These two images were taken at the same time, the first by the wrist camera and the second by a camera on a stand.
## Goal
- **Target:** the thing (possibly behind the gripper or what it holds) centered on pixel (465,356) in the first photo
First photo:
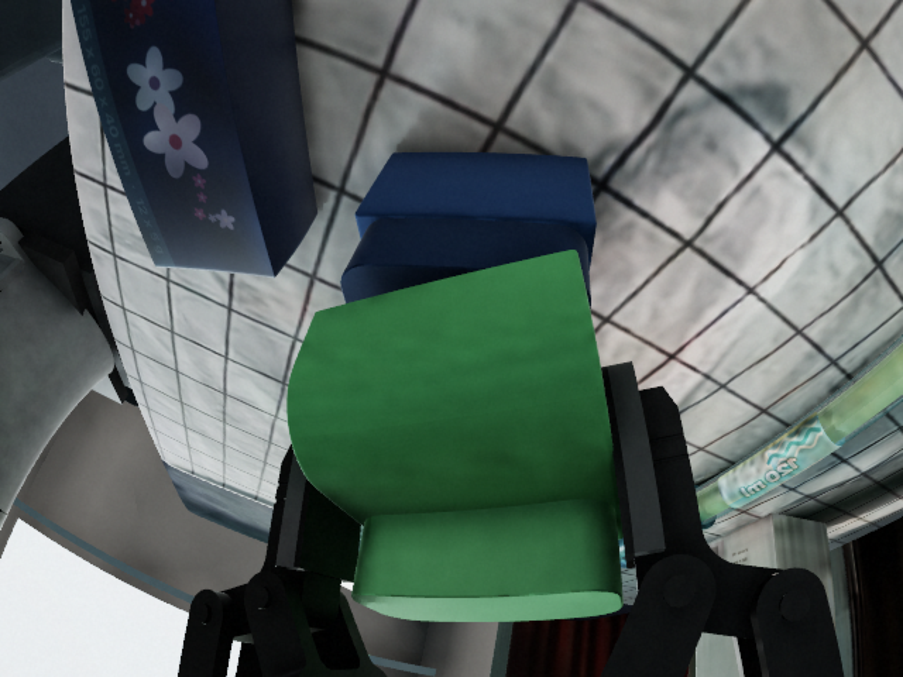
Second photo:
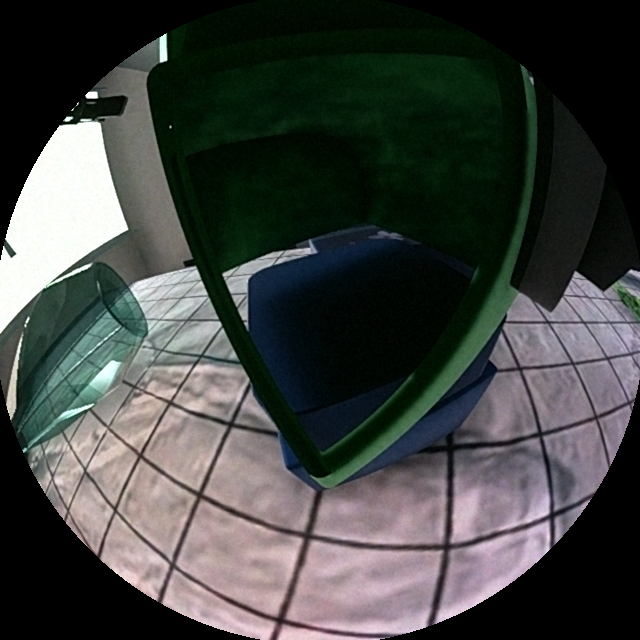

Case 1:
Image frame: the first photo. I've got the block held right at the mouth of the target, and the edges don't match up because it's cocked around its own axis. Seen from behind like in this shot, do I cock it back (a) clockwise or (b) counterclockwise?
a
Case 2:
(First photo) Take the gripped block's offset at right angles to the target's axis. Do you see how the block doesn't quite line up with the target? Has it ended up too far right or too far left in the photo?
It's ended up too far right.
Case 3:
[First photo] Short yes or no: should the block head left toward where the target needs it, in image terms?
Yes
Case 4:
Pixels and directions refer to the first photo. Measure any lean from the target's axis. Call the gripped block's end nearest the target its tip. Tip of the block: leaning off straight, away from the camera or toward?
Away
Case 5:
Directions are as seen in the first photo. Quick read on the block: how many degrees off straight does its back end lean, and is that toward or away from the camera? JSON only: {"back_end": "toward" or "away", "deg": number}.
{"back_end": "toward", "deg": 3}
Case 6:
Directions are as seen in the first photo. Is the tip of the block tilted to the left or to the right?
The tip is tilted to the left.
